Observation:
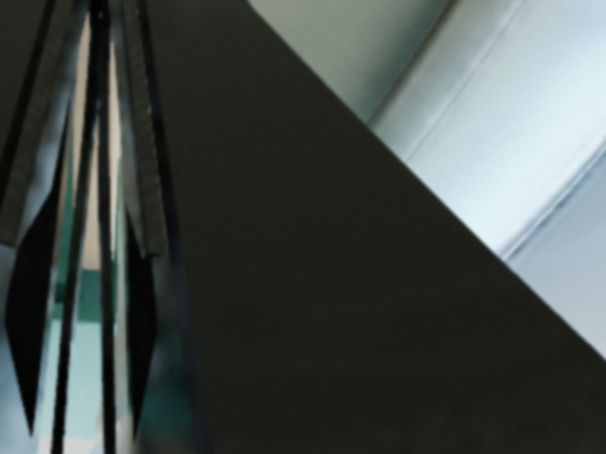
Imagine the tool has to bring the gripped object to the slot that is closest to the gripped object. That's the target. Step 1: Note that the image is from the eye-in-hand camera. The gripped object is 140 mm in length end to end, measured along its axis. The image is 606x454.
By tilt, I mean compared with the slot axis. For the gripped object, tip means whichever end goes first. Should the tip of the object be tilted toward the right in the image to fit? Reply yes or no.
no
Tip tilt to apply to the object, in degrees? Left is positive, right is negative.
+4°
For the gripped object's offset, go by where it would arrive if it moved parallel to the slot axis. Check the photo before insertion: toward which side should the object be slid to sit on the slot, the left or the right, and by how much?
The left, 4.9 mm
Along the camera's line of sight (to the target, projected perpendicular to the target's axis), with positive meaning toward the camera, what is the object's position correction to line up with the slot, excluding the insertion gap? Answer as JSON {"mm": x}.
{"mm": 4.5}
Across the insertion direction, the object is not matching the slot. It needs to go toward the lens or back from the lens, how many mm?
Toward the lens, 4.5 mm.
